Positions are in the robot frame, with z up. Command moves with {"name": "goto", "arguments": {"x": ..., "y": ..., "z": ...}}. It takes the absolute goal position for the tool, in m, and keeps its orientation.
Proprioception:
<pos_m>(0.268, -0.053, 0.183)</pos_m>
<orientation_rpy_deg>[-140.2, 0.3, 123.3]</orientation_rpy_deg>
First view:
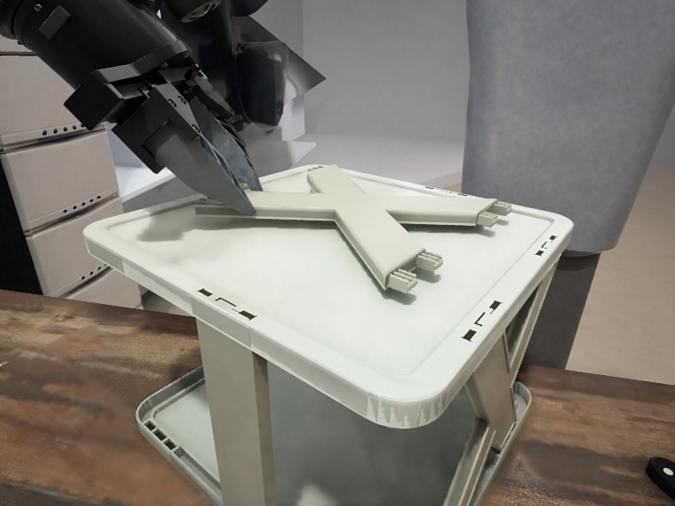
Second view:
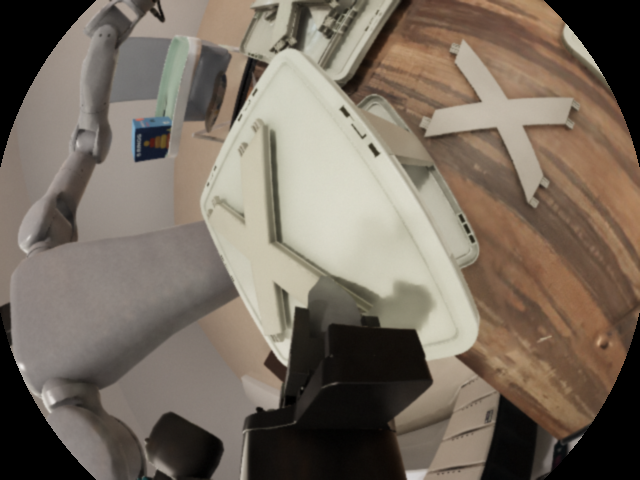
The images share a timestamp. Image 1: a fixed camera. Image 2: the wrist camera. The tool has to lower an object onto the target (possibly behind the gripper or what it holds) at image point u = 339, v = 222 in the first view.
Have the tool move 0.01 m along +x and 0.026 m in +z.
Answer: {"name": "goto", "arguments": {"x": 0.278, "y": -0.053, "z": 0.209}}
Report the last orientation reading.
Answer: [-140.2, 0.3, 123.3]
